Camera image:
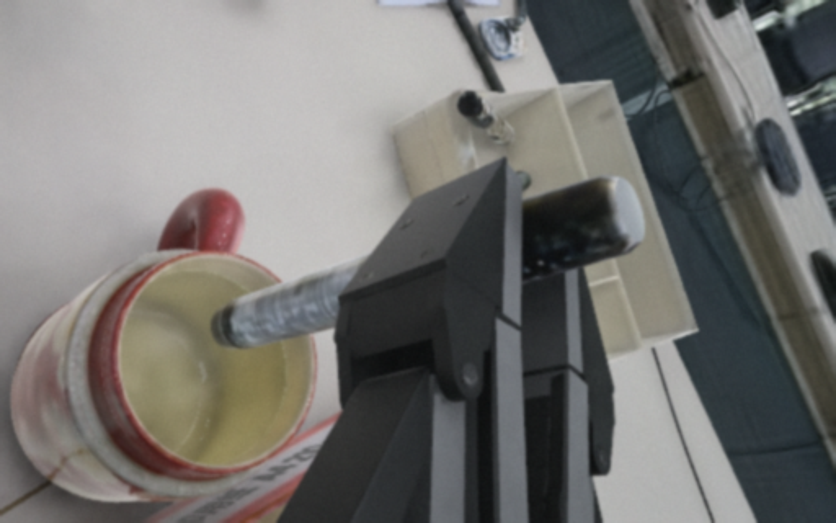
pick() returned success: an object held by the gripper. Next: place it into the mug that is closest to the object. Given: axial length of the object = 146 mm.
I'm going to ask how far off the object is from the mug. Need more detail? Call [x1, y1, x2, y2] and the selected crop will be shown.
[60, 110, 470, 520]
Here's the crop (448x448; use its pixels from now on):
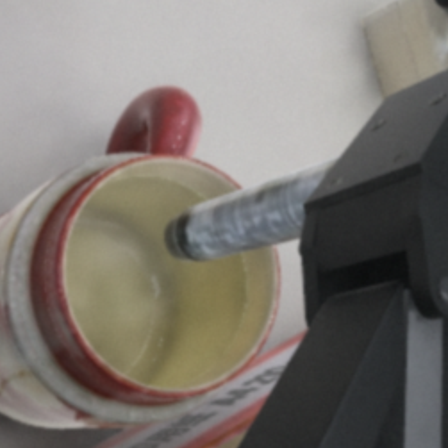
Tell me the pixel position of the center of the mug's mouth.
(183,269)
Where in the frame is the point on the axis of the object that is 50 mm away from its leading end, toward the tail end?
(283,209)
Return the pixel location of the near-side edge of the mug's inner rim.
(73,316)
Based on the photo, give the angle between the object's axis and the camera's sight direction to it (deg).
33°
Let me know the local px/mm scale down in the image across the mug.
3.1
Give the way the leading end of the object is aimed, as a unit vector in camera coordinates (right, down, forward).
[-0.74, 0.23, 0.63]
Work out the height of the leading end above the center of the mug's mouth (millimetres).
4.2 mm
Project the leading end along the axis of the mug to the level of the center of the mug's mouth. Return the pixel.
(177,241)
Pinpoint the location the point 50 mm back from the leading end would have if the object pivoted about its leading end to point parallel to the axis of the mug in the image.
(276,198)
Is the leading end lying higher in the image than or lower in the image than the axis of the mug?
higher
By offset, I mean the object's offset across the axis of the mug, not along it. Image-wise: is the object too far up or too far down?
Too far up
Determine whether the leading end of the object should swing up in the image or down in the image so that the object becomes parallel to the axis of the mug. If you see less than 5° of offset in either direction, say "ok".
ok
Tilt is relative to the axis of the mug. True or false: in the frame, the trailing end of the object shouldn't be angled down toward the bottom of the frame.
True
